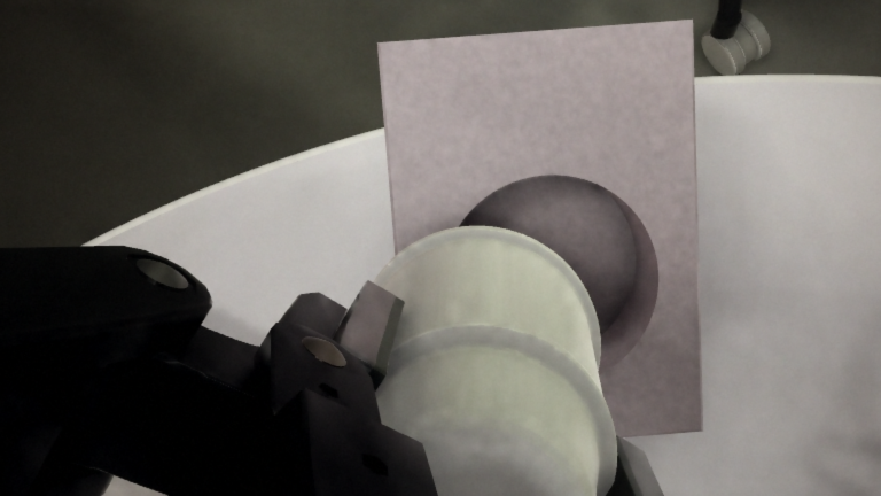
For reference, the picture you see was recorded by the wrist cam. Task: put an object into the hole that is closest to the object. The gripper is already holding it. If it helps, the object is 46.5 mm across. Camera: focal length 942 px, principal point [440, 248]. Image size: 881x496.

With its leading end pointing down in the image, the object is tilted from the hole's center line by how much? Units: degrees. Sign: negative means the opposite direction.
-2
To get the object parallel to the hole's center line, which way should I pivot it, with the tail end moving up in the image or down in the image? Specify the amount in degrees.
up, 2°
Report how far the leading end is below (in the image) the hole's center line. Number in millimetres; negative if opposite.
6
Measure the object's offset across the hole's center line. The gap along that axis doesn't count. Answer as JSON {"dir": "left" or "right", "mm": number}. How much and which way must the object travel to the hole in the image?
{"dir": "right", "mm": 18}
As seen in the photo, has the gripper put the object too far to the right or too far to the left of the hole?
It has put it too far to the left.
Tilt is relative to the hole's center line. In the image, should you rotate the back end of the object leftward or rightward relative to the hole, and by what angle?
Rightward, 4°
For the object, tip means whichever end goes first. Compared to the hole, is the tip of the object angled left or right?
Right.
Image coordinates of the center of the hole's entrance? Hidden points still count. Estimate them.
[550, 283]
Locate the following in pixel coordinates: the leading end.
[476, 345]
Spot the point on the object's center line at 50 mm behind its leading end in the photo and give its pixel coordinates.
[476, 455]
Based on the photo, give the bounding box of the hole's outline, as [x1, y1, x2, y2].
[442, 175, 658, 387]
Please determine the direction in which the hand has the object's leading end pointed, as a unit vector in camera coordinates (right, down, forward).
[0.04, -0.21, 0.98]
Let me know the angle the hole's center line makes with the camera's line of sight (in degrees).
15°
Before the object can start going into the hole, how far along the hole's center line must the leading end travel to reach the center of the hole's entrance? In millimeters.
Hard to tell from nearly end-on: probably 14 to 36 mm. A look from the side would settle it.
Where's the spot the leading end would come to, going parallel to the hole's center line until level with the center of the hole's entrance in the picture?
[468, 309]
